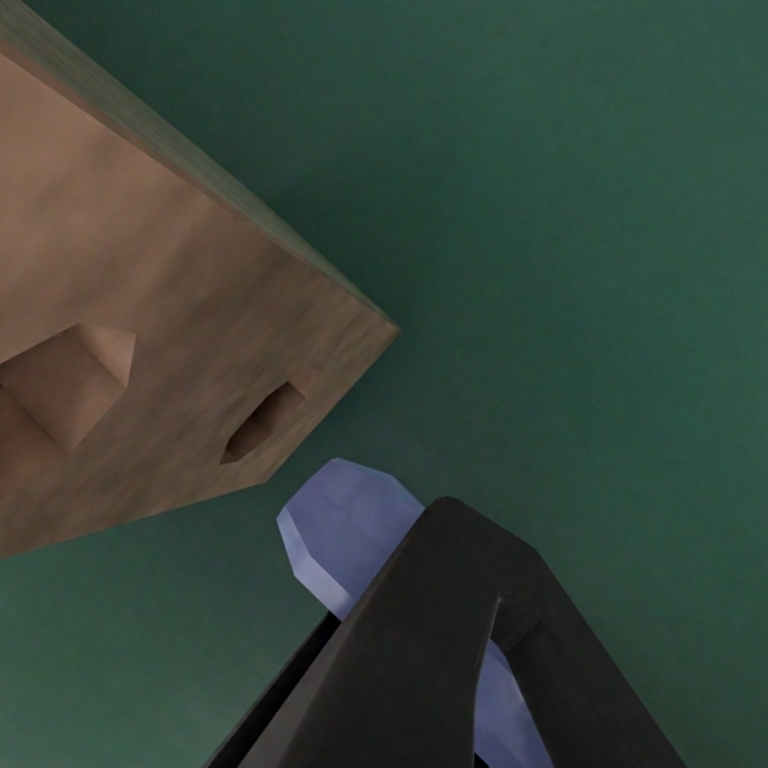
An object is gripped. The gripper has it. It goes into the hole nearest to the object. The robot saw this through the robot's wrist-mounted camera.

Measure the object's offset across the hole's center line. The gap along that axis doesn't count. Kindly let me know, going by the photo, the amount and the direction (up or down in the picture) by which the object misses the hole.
Down, 3.1 mm

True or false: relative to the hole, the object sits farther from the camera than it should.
False

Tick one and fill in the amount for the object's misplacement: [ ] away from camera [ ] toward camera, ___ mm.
Toward camera, 11.4 mm

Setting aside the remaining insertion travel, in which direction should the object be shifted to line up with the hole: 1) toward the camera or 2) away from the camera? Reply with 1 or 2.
2
